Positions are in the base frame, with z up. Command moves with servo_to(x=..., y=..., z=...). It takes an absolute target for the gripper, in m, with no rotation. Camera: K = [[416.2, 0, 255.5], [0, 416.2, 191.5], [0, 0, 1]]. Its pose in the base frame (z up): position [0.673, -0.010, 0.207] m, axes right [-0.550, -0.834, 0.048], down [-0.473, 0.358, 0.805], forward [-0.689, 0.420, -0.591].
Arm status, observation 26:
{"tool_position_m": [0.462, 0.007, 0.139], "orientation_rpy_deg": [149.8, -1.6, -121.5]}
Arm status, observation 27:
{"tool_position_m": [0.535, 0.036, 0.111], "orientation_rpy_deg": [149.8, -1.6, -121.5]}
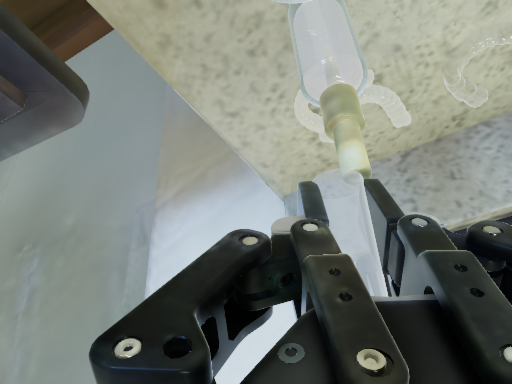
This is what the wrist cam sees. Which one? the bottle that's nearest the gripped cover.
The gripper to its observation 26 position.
servo_to(x=0.462, y=0.007, z=0.139)

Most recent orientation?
[149.8, -1.6, -121.5]

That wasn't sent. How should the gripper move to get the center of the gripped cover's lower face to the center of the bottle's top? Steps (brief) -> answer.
Now at [0.535, 0.036, 0.111]
Move by [-0.007, -0.007, -0.004]
x: 0.535 - 0.007 = 0.528
y: 0.036 - 0.007 = 0.029
z: 0.111 - 0.004 = 0.107
So: servo_to(x=0.528, y=0.029, z=0.107)
